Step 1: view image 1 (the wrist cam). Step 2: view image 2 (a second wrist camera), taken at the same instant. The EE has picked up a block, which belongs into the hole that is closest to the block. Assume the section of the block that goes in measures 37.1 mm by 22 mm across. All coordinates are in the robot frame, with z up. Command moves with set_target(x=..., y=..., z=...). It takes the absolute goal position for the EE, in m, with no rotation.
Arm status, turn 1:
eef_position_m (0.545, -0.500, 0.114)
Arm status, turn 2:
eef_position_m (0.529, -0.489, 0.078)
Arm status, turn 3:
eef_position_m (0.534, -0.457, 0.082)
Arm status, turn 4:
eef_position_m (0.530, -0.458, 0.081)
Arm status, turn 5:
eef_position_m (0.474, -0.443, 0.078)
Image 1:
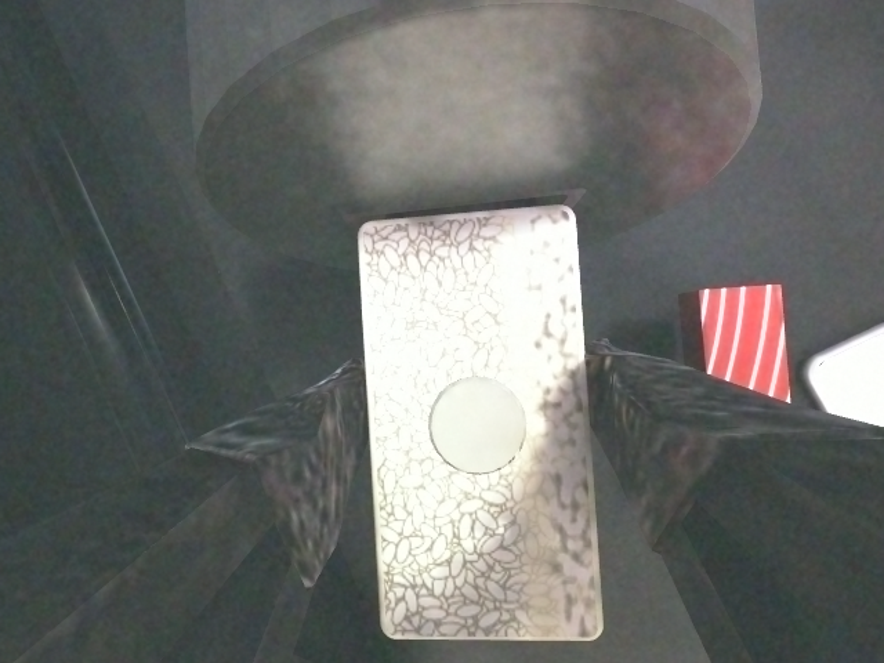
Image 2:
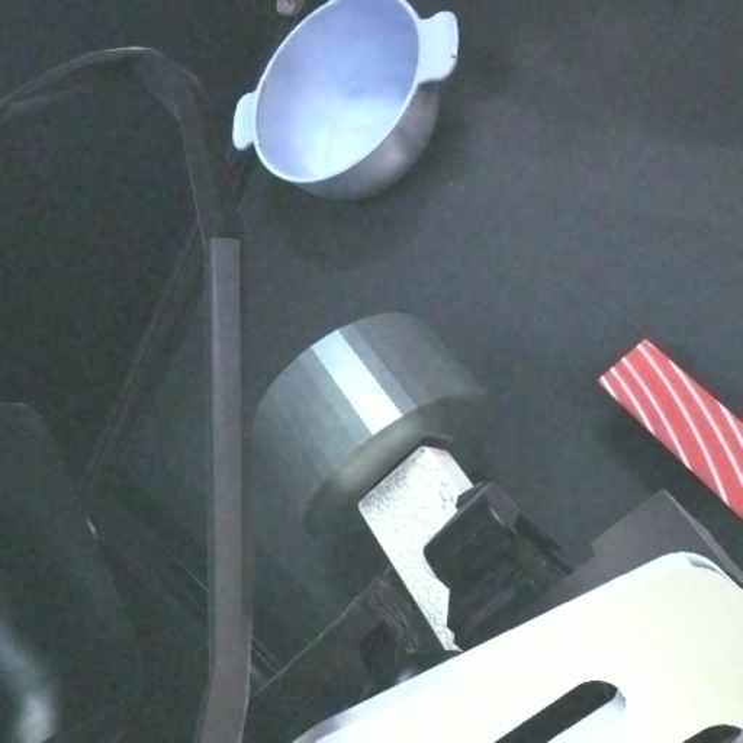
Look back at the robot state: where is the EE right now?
(0.474, -0.443, 0.078)
